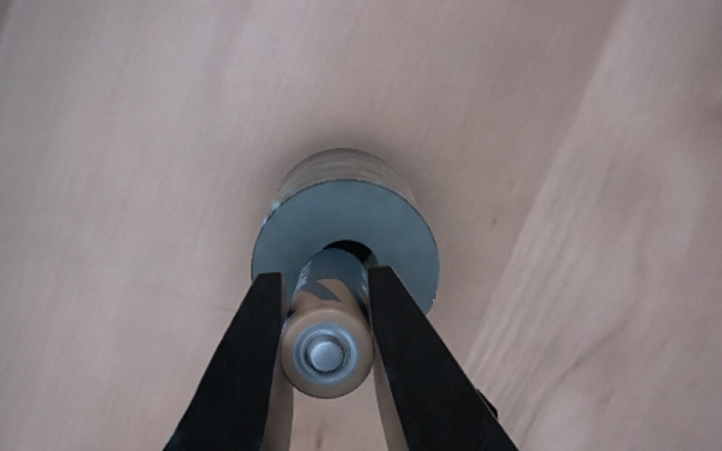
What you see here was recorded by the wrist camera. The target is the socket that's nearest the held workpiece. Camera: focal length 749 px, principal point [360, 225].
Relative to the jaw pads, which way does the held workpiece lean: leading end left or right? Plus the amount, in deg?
0 degrees
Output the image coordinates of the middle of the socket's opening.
[345, 273]
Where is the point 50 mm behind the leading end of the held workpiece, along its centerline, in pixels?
[325, 356]
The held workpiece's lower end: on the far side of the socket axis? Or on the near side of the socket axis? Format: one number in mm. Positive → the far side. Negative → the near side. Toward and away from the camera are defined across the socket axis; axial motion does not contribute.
-0.2
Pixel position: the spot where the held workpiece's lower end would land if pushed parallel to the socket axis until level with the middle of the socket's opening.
[333, 272]
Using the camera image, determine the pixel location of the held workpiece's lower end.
[333, 281]
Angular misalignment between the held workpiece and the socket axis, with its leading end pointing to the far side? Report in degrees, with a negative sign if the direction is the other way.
5
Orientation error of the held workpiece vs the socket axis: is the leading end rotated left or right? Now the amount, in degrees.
right, 1 degree
